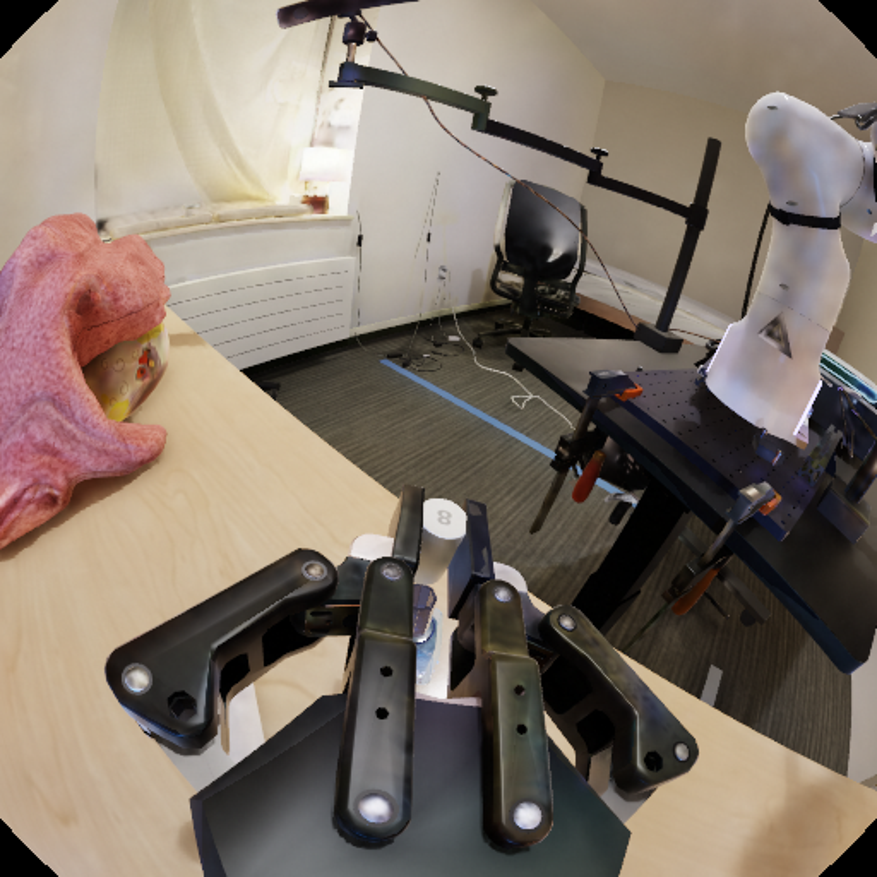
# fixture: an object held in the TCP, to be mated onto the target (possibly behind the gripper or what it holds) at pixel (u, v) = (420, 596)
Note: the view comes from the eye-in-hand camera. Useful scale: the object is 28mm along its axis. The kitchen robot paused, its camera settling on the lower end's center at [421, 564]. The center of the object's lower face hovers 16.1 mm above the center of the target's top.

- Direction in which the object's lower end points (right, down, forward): [-0.30, 0.76, 0.58]
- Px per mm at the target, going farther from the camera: 2.1
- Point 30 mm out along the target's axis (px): [430, 549]
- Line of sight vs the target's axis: 33°
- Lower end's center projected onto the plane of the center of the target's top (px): [416, 588]
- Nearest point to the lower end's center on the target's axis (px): [425, 573]

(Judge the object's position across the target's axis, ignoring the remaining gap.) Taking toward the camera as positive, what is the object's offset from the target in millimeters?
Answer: -4 mm

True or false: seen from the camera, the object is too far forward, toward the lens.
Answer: False

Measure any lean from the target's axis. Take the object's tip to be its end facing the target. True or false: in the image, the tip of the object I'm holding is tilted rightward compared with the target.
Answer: False

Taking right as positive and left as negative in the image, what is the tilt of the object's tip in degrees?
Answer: -9°

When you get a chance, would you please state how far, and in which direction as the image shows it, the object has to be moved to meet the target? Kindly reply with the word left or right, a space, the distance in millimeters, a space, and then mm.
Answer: right 2 mm

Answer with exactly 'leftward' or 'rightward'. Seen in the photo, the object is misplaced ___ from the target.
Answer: leftward
